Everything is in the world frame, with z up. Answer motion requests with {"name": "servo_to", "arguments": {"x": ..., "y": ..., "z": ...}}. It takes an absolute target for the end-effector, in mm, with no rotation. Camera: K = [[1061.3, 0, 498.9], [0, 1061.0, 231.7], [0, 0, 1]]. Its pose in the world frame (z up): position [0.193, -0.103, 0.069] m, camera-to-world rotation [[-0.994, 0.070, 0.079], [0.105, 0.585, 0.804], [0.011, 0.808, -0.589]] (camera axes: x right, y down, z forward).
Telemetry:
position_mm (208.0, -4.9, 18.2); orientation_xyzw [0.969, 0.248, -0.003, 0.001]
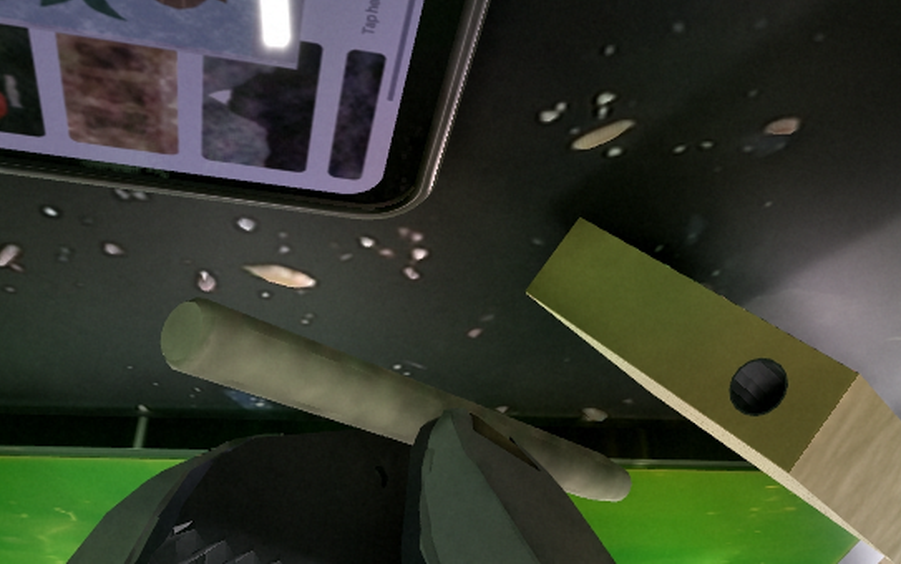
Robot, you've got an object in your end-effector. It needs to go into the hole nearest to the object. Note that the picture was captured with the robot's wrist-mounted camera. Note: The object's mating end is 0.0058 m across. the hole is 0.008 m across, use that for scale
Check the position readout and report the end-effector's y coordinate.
-4.9
